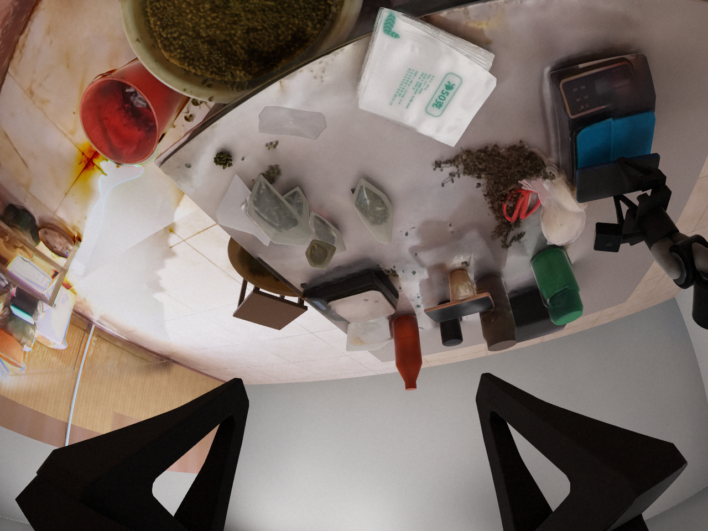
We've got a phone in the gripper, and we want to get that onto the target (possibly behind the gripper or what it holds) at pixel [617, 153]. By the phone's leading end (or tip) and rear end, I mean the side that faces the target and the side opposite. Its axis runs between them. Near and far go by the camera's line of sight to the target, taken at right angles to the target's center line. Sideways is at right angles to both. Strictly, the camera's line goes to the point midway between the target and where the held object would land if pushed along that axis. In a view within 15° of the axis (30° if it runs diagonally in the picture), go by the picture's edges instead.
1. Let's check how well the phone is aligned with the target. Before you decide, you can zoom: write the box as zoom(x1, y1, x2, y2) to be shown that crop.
zoom(528, 130, 708, 310)
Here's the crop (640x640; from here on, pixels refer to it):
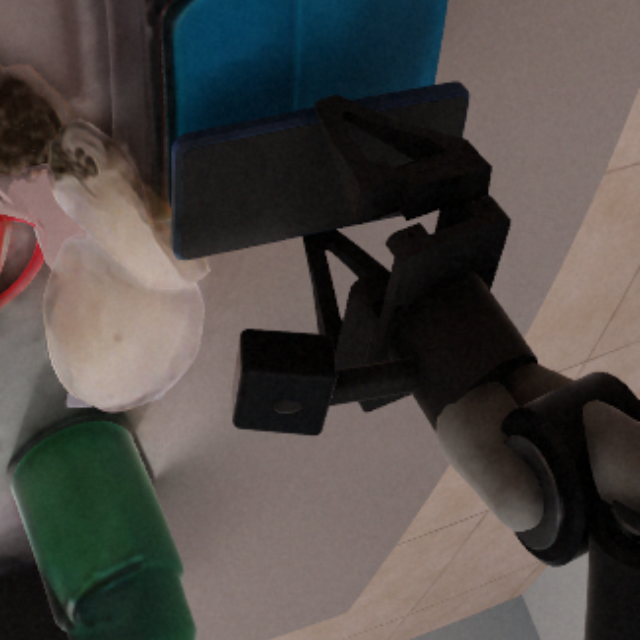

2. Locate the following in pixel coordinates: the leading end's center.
(319, 164)

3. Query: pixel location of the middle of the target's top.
(316, 82)

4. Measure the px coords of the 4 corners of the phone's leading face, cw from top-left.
(169, 133), (463, 77), (441, 195), (169, 251)

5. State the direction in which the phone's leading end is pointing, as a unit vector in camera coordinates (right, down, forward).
[0.13, -0.83, 0.55]

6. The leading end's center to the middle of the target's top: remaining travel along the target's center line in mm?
29.2 mm

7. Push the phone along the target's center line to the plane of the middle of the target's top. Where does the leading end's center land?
(288, 124)

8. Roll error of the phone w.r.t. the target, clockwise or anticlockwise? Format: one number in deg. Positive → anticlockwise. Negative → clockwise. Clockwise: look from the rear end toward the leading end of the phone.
-0.2

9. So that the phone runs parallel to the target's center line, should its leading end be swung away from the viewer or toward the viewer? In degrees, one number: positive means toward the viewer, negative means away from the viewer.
+7.1

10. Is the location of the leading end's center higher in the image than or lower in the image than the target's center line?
Lower

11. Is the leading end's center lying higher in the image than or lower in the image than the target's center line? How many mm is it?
Lower, 26.1 mm
